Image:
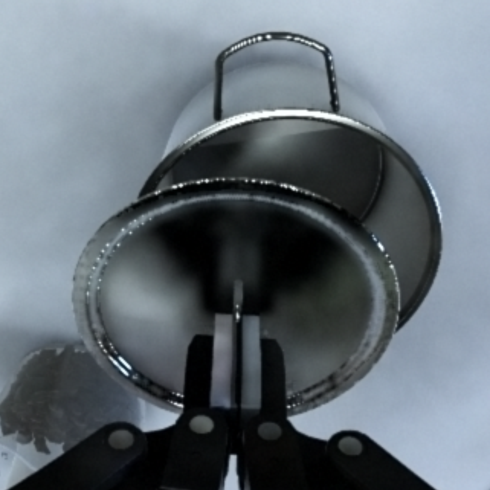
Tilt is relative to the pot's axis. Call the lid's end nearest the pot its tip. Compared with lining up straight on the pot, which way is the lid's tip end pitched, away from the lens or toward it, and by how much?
Toward the lens, 3°

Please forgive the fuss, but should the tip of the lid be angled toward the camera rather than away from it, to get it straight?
No

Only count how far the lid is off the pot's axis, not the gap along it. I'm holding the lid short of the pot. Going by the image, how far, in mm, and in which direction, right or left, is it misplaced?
15.8 mm, left

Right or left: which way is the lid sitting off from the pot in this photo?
left

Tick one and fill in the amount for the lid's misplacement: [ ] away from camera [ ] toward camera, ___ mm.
Away from camera, 16.8 mm

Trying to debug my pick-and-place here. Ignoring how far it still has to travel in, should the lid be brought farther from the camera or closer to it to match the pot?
Closer

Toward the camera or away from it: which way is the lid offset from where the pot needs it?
Away
